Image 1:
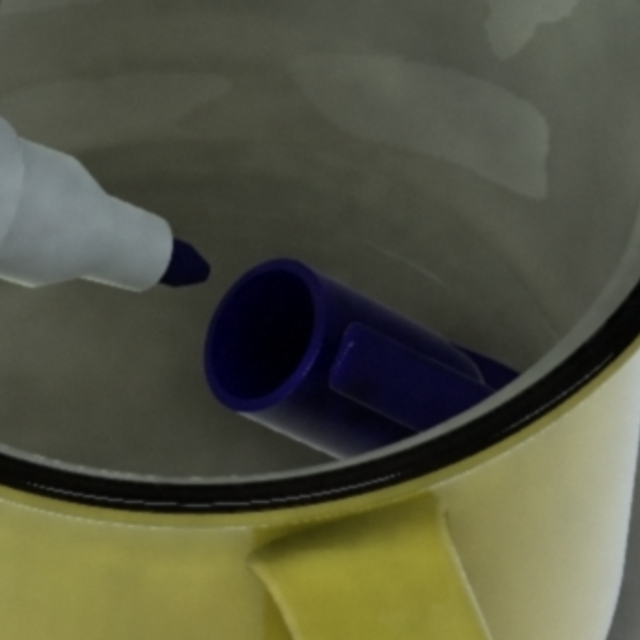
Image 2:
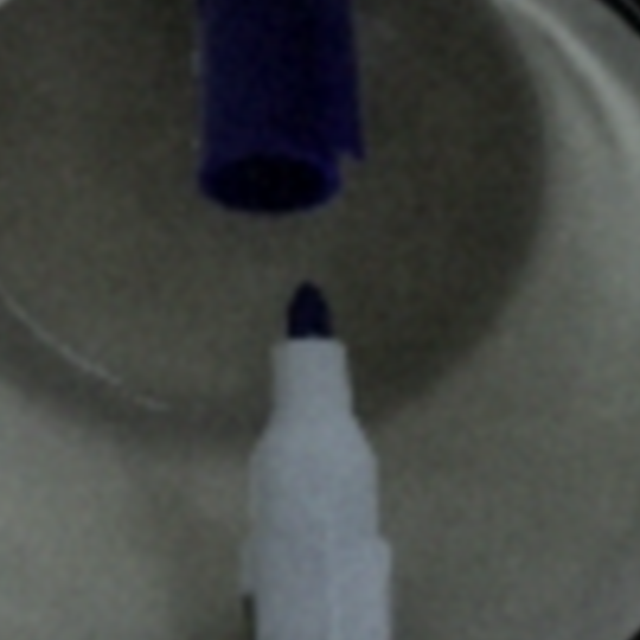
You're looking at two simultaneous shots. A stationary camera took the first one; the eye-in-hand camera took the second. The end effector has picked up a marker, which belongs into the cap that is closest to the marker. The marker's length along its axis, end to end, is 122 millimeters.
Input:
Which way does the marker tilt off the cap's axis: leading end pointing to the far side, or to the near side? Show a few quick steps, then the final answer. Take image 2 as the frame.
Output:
Leading end at (307, 282)
30 mm back along its center line: (316, 559)
If it were straight, that would be at (311, 550)
The difference has a component of 10.3 px to the far side
At about 2.94 px/mm, that's 10.3 / 2.94 = 3.5 mm
Its rear end leans asin(3.5 / 30) = 7° that way, so its leading end points to the near side
Final answer: near side

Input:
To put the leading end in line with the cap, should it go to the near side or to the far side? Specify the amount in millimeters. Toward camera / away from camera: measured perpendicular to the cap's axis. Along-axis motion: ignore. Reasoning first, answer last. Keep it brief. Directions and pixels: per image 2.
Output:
Image 2: leading end at (307, 282), cap at (268, 184)
Image 1: leading end at (207, 273), cap at (262, 334)
Let g be the gap along the axis, d the offset away from image 2's camera, and s the offset to the right in image 2
s ≈ 3.8 mm
In image 2 it looks 10.4 mm out along the axis: 0.86 g + 0.51 d - 0.01 s = 10.4
In image 1 it looks -2.8 mm across the axis (down is positive): 0.83 d + 0.56 s = -2.8
Solving: g = 15.7 mm, d = -5.9 mm
Final answer: 5.9 mm to the far side

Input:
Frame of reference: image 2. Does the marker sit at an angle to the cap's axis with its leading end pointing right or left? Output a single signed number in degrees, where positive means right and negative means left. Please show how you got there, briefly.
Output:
Leading end at (307, 282)
30 mm back along its center line: (316, 559)
If it were straight, that would be at (311, 550)
The difference has a component of 4.9 px right
At about 10.08 px/mm, that's 4.9 / 10.08 = 0.5 mm
Its rear end leans asin(0.5 / 30) = 1° that way, so its leading end points left
Final answer: -1
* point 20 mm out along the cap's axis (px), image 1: (120, 265)
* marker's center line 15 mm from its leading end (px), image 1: (84, 232)
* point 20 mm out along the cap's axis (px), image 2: (271, 342)
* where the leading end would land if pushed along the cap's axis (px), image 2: (303, 157)
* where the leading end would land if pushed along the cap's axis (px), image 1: (317, 328)

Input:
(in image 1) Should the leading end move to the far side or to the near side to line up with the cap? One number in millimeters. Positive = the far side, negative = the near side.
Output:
+6.4

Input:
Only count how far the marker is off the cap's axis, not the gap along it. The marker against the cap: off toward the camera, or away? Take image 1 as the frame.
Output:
toward the camera
